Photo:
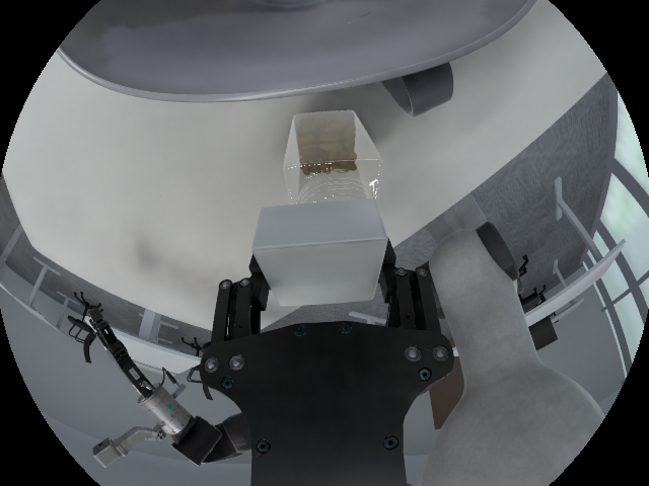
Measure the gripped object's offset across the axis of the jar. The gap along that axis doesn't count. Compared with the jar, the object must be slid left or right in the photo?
Right

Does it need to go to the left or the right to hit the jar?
right

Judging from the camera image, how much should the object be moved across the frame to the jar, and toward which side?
10.5 mm toward the right

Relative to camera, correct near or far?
Near

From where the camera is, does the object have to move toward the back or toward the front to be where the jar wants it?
front
